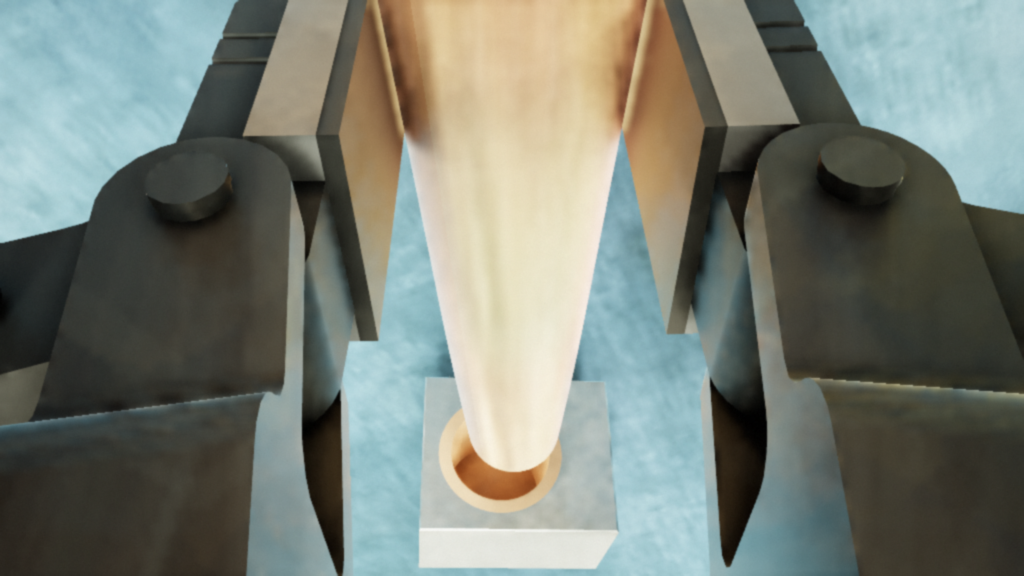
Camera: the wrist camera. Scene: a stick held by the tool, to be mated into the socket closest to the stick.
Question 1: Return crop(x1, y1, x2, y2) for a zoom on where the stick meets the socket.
crop(270, 166, 680, 576)
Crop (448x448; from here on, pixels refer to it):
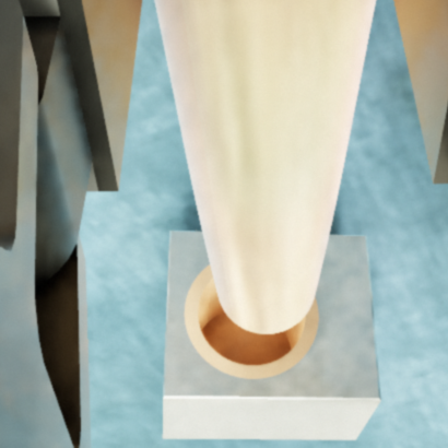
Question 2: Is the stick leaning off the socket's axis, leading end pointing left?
no
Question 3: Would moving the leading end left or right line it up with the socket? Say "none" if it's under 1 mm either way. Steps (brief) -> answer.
Leading end at (266, 285), socket at (251, 312)
Gap along the axis ≈ 15.5 mm
Pushed straight in, it lands at (260, 311)
Its miss has a component of 8.1 px right
Scale that way ≈ 4.02 px/mm
Offset = 8.1 / 4.02 = 2.0 mm
=> left
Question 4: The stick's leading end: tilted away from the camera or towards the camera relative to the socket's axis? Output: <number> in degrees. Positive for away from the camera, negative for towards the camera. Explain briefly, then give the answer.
If it were straight, the stick would be seen about 24° from end-on
It's seen about 15° from end-on
Its tail end leans 24 - 15 = 9° towards the camera, so its leading end points away from the camera
=> +9
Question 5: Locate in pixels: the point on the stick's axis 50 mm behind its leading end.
(266, 214)
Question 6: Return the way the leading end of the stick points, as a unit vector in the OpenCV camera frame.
[0.00, 0.41, 0.91]
